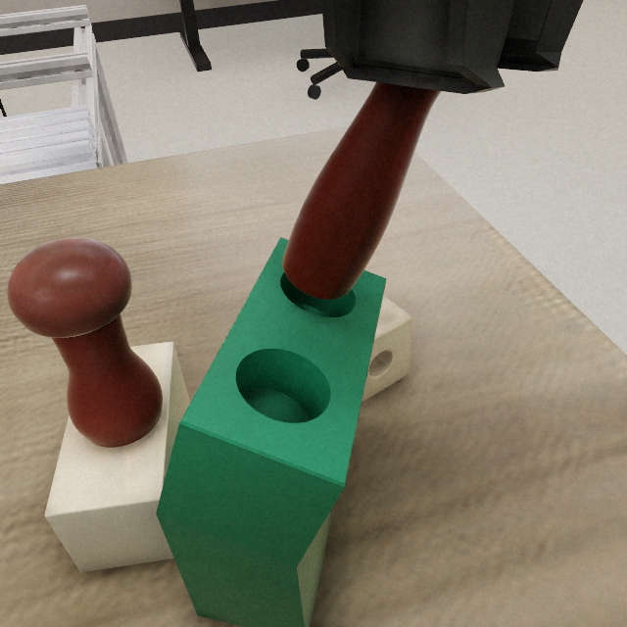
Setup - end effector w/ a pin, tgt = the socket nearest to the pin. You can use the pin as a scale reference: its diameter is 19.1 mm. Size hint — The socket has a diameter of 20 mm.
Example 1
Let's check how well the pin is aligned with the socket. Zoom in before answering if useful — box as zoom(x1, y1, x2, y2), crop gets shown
zoom(180, 70, 540, 430)
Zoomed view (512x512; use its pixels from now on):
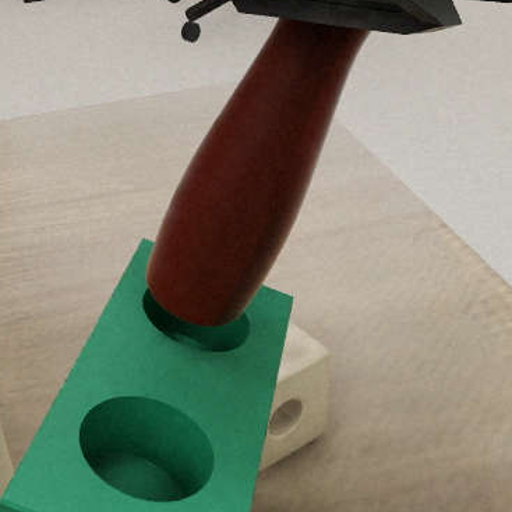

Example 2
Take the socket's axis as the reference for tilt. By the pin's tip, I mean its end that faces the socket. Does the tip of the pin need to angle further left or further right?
Further right

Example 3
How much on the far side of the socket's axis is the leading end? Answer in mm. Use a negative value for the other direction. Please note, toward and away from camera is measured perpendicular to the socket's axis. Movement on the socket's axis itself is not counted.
-3.3

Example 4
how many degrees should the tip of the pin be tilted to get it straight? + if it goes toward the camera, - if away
+6°

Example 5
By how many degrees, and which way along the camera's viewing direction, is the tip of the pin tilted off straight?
6° away from the camera
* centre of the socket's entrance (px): [197, 313]
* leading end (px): [194, 290]
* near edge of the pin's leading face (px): [181, 322]
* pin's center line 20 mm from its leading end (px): [239, 198]
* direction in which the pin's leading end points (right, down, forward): [-0.33, 0.65, 0.68]
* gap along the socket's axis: 6.7 mm
